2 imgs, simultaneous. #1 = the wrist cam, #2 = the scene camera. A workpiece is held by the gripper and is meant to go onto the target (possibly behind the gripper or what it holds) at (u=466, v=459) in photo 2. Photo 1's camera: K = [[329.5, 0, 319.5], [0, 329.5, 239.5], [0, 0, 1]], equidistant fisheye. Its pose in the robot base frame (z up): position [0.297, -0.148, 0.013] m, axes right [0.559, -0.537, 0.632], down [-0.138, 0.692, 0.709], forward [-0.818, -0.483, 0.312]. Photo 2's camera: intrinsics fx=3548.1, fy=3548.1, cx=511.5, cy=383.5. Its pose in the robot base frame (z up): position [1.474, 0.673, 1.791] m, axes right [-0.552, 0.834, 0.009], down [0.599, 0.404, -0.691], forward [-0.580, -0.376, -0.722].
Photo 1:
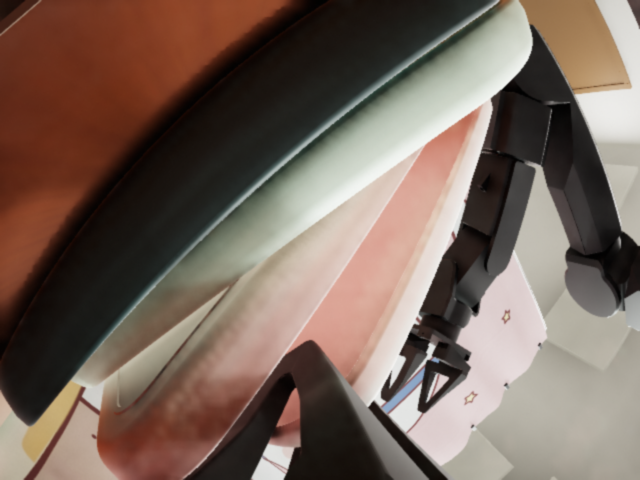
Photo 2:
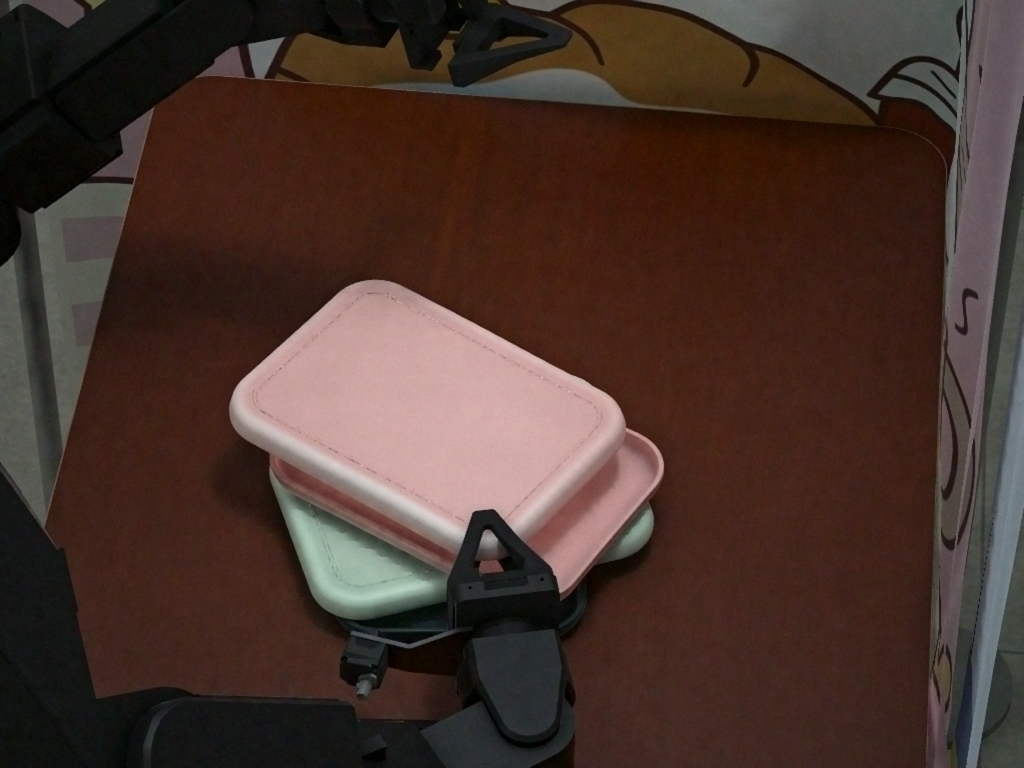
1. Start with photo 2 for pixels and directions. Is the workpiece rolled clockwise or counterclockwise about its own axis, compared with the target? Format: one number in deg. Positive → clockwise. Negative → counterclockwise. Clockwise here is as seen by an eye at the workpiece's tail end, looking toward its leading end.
3
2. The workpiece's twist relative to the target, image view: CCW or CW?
CW
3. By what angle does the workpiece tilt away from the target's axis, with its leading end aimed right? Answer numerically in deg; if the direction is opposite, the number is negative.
1
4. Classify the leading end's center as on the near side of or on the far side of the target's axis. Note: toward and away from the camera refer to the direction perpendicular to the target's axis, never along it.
Far side
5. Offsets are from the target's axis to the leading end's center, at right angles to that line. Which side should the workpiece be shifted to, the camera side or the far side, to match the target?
The camera side, 17.5 mm.
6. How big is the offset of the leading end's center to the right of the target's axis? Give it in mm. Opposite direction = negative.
-25.6
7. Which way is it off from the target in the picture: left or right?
Left
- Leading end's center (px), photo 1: (330, 215)
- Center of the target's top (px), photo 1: (276, 229)
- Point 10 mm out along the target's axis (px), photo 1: (288, 243)
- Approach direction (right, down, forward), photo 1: [-0.63, -0.71, -0.31]
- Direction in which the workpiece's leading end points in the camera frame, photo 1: [-0.64, -0.70, -0.31]
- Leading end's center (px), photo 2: (427, 421)
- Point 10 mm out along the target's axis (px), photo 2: (466, 449)
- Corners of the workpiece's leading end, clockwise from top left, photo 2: (208, 419), (365, 275), (646, 423), (494, 580)
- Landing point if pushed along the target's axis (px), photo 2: (427, 440)
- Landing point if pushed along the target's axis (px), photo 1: (309, 191)
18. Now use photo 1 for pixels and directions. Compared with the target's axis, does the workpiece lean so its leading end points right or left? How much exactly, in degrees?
Left, 1 deg
